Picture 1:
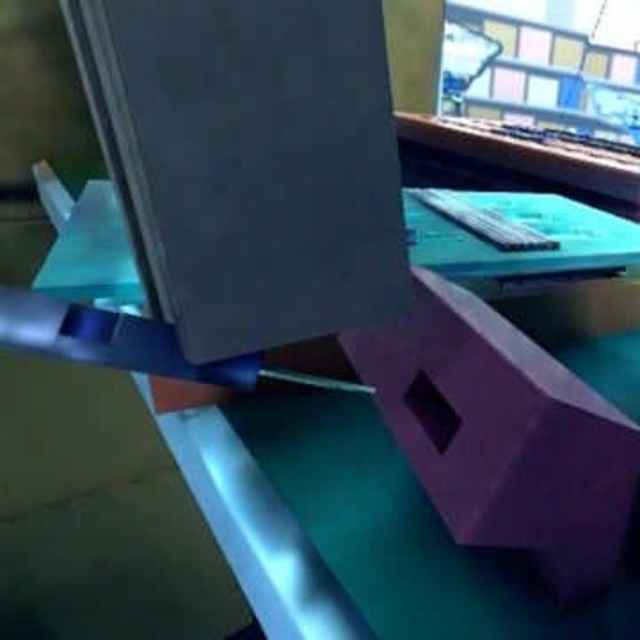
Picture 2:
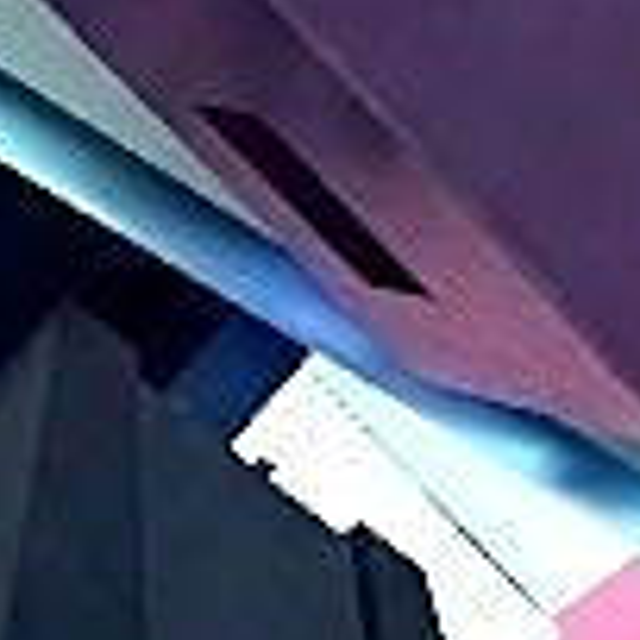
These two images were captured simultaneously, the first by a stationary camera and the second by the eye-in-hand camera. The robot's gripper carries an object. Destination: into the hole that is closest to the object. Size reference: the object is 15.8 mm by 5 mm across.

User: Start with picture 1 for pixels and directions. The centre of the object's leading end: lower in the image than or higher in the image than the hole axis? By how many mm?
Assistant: Lower, 0.2 mm

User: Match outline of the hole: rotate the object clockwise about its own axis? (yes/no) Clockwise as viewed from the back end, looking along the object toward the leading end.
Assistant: Yes

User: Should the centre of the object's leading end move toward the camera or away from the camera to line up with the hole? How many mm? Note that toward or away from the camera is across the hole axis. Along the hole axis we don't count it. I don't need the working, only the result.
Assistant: Away, 0.2 mm

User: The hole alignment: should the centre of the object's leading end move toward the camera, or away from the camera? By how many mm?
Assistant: Away, 0.2 mm

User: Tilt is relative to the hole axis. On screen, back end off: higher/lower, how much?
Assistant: Lower, 4°

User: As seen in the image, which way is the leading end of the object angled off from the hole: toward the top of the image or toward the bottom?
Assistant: top
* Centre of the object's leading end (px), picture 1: (353, 388)
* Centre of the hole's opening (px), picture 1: (430, 409)
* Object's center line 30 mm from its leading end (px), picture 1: (54, 329)
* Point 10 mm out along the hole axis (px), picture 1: (372, 392)
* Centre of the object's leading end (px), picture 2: (185, 402)
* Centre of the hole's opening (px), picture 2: (314, 202)
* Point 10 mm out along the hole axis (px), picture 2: (214, 353)
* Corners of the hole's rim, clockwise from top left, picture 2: (188, 101), (258, 114), (437, 301), (365, 284)
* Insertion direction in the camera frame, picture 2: [0.55, -0.81, 0.20]
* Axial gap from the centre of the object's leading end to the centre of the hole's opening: 13.0 mm
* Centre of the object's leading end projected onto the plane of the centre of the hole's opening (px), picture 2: (316, 205)
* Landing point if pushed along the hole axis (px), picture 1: (430, 410)
